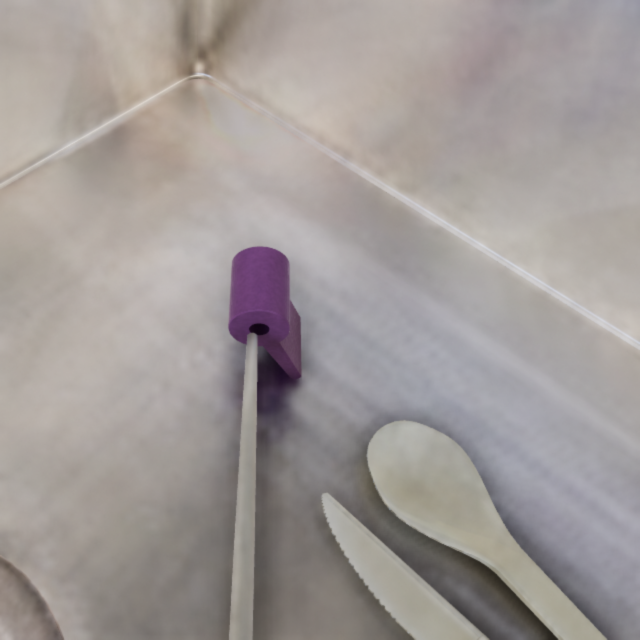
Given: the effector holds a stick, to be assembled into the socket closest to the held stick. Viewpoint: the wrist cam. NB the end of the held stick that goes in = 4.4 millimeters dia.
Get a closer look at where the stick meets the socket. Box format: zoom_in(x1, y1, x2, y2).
zoom_in(200, 310, 300, 410)
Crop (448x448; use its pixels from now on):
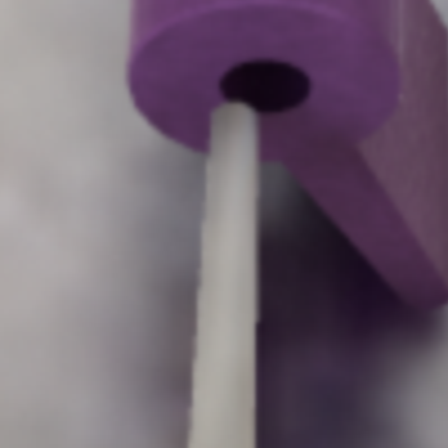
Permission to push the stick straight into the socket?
Not yet. Tilt the stick's back end 5.2° away from the viewer, pivoting on its leading end. Move the stick 2 mm to the right and 2 mm toward the viewer. Then guide it straight in.
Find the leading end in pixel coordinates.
(234, 111)
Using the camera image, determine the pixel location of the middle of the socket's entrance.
(265, 86)
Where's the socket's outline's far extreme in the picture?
(264, 112)
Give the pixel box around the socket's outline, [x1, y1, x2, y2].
[219, 60, 311, 112]
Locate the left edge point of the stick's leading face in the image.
(211, 110)
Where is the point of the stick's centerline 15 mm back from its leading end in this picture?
(229, 266)
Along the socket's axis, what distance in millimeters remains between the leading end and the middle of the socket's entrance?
1 mm
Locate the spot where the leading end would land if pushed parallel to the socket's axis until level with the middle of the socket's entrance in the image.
(235, 99)
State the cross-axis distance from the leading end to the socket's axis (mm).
3
